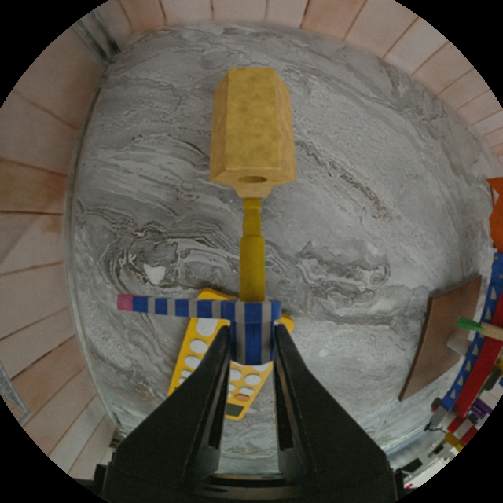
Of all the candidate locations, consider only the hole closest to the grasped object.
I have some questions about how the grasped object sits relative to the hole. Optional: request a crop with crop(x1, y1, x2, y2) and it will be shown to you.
crop(190, 160, 320, 290)
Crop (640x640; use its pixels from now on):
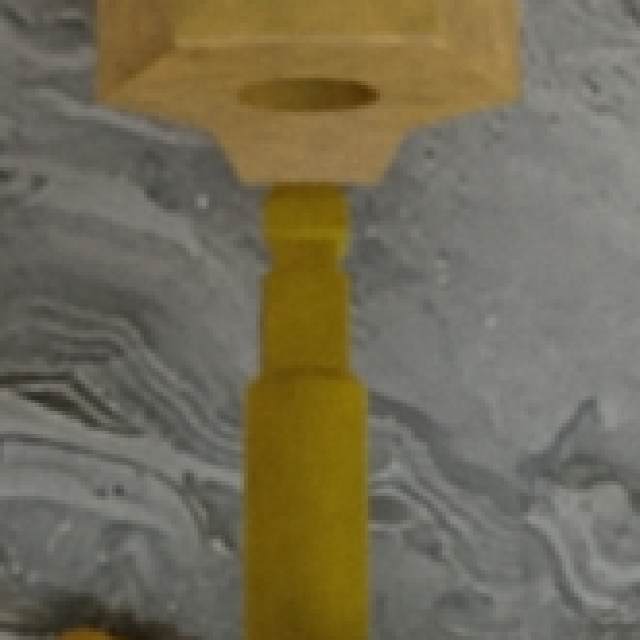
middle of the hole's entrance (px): [307, 96]
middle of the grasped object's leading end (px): [305, 192]
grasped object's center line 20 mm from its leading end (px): [305, 379]
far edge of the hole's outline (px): [308, 112]
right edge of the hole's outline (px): [381, 96]
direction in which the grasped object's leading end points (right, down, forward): [0.00, -0.99, 0.16]
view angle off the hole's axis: 76.0°
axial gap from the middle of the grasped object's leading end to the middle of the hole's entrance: 9.6 mm
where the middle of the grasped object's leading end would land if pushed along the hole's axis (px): [304, 103]
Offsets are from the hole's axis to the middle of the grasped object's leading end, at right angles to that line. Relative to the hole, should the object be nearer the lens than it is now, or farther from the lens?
Nearer
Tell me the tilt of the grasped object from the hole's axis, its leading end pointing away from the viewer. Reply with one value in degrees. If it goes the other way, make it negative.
15.8
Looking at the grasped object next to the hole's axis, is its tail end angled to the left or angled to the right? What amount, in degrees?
0.2° left
